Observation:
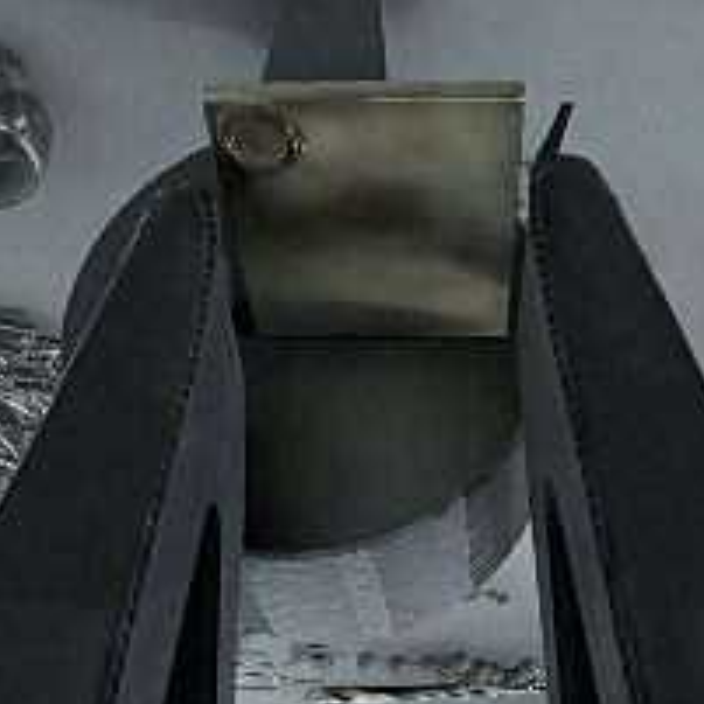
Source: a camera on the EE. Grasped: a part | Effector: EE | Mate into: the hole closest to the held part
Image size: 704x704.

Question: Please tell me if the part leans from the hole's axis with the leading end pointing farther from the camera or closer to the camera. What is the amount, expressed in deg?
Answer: farther, 1°
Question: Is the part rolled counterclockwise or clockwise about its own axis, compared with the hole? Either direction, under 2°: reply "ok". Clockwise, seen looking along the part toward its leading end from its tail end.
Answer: ok
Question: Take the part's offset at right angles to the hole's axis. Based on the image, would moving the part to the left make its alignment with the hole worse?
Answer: No
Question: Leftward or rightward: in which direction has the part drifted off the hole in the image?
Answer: Rightward
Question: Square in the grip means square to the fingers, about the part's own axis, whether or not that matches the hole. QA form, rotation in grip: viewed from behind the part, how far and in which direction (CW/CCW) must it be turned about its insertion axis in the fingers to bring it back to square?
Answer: 2° CCW
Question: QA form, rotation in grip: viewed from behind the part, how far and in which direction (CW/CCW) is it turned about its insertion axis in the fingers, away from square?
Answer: 2° CW
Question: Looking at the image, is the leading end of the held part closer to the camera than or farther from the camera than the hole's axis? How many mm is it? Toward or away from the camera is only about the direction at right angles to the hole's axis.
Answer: closer, 3.4 mm
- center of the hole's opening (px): (301, 318)
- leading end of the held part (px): (382, 331)
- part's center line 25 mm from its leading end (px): (345, 136)
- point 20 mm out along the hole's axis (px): (260, 168)
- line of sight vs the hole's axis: 30°
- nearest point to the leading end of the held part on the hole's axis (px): (299, 311)
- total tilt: 1°
